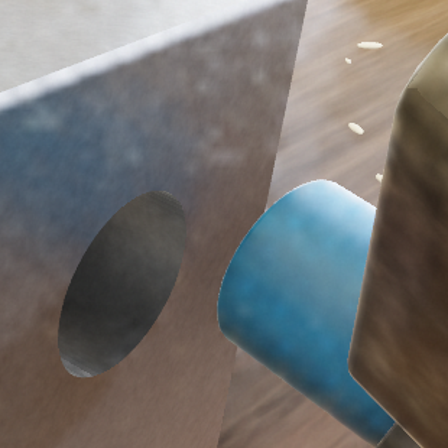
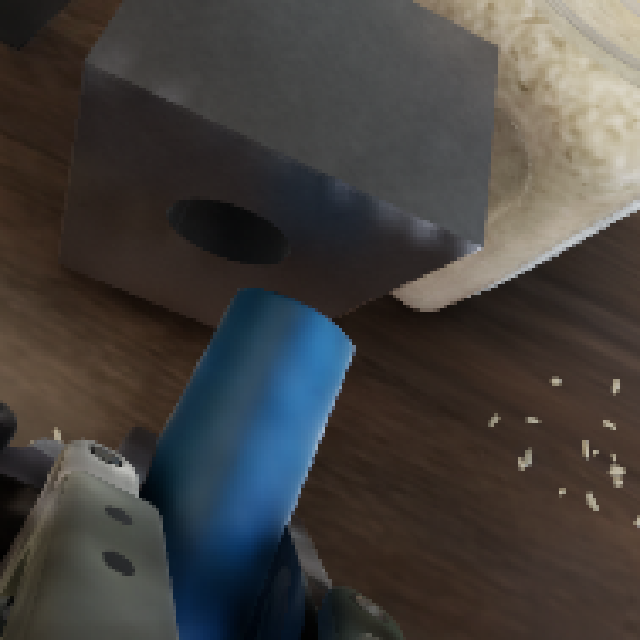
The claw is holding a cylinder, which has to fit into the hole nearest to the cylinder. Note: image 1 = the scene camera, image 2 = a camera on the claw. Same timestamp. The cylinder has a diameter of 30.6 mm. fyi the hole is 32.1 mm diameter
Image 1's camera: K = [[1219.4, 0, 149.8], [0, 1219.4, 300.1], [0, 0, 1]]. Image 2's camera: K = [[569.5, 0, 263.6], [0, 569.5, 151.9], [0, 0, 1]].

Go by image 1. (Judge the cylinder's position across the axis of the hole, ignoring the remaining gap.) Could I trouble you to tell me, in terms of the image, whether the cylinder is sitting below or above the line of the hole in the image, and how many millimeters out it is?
Above, 14.6 mm

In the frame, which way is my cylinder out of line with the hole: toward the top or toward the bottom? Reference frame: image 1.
top

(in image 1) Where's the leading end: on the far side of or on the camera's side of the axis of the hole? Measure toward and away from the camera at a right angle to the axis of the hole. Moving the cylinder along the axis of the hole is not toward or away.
far side

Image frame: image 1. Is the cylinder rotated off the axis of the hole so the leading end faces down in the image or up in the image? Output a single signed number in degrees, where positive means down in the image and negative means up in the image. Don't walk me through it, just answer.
-8

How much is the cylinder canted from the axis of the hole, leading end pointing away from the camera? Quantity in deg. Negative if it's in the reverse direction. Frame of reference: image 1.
+5

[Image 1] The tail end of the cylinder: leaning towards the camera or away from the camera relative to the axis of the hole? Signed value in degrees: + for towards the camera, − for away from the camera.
+5

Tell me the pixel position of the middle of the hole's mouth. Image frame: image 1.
(125, 286)

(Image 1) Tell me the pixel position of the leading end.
(280, 261)

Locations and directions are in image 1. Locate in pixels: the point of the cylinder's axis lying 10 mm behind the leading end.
(326, 292)

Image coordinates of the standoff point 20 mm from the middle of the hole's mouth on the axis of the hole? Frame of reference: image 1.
(229, 340)

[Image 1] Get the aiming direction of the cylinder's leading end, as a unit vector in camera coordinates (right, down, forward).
[-0.68, -0.52, 0.52]

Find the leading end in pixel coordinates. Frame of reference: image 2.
(293, 321)

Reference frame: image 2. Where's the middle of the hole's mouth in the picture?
(227, 234)

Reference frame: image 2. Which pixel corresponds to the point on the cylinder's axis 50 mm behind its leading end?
(185, 555)

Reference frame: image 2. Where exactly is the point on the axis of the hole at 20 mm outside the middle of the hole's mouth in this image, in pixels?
(200, 309)

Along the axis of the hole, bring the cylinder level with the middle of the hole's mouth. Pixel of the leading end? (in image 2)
(308, 264)

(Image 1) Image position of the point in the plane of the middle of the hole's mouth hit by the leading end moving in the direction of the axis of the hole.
(204, 225)

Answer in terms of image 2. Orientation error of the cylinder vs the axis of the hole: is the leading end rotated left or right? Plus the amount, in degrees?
right, 10 deg

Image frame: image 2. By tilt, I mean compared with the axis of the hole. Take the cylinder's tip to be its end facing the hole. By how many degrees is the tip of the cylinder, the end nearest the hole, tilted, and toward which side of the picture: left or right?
10° to the right
